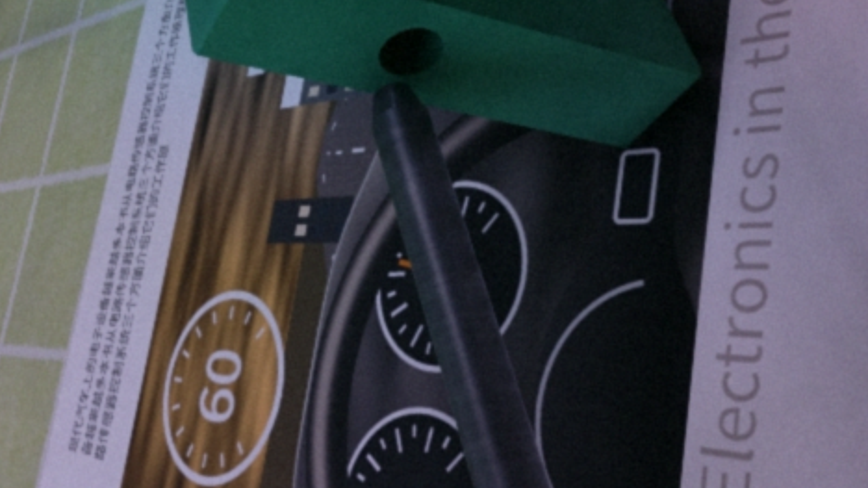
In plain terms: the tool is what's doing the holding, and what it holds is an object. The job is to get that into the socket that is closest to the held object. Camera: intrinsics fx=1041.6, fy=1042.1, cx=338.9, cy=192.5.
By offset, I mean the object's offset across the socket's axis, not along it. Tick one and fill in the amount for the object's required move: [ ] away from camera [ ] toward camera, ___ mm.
Toward camera, 2 mm

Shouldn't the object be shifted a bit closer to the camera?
Yes

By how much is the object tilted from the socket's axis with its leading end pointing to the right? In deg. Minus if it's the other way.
-1

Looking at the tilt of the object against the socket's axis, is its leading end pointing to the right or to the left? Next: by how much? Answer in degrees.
Left, 1°

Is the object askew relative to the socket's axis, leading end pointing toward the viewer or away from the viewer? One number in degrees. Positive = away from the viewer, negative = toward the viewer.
-5

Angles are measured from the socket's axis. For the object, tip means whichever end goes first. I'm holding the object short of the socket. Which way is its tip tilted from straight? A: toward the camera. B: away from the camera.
A

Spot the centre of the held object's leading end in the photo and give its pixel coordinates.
(392, 94)

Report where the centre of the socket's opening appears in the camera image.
(411, 52)

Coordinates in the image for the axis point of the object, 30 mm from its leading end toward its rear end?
(474, 365)

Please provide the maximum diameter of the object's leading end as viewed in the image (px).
48 px

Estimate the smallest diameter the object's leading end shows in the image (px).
27 px

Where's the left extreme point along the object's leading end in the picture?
(369, 102)

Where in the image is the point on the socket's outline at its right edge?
(443, 42)

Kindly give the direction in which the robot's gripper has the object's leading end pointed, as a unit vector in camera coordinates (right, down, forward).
[-0.21, -0.83, 0.51]

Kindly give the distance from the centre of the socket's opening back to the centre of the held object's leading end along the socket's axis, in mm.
3 mm

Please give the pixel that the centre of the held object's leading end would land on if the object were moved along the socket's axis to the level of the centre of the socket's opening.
(387, 76)

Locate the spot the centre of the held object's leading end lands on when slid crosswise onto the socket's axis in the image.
(416, 70)
